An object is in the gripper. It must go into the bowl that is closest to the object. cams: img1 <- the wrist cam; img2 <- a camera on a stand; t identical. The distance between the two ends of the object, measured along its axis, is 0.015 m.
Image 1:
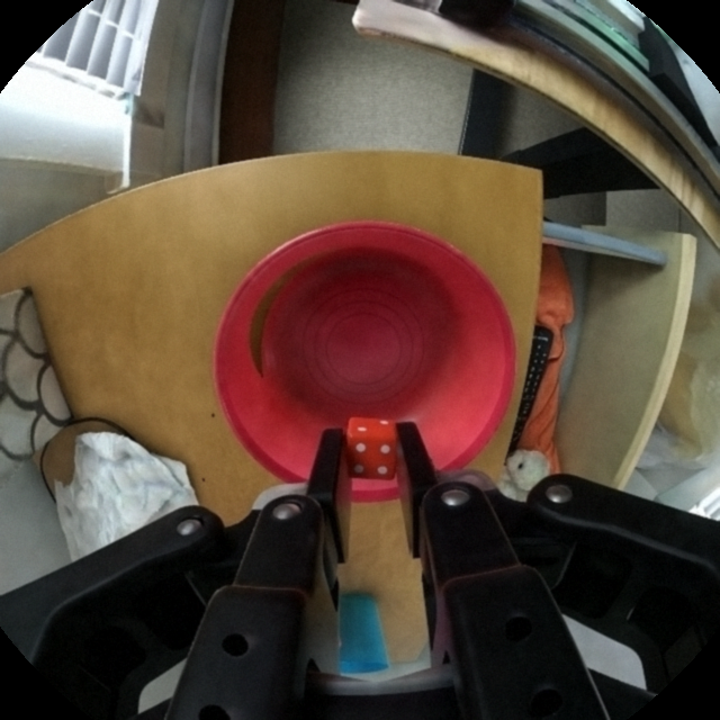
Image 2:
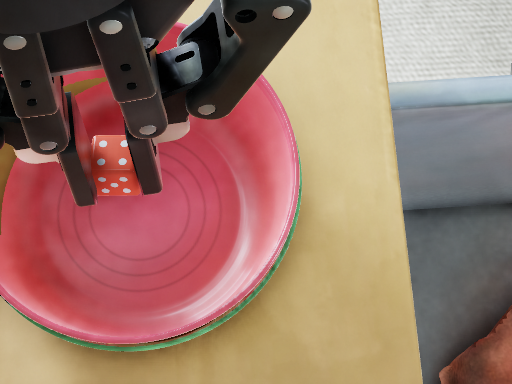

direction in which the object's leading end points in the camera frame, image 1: [0.01, -0.15, 0.99]
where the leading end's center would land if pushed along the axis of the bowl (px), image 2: [126, 195]

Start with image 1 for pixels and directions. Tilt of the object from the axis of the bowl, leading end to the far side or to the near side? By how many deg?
far side, 13°

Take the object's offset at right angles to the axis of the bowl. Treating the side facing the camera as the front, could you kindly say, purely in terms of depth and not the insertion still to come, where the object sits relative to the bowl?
Behind it

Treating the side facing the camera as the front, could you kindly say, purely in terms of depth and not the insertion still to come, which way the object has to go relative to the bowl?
Toward the front
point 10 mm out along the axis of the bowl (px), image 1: [370, 405]

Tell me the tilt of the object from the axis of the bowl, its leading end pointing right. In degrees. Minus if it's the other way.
1
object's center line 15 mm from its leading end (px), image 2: [113, 153]

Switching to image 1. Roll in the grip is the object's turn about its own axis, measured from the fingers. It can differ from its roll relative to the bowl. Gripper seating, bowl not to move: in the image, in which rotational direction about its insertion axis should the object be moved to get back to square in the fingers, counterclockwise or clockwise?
Counterclockwise
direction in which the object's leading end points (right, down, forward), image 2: [0.07, 0.53, 0.85]
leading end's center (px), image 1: [370, 438]
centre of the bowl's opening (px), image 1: [369, 391]
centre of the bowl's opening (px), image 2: [126, 172]
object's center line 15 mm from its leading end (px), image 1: [371, 458]
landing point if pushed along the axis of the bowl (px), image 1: [367, 410]
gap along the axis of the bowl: 18.0 mm
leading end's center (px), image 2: [120, 177]
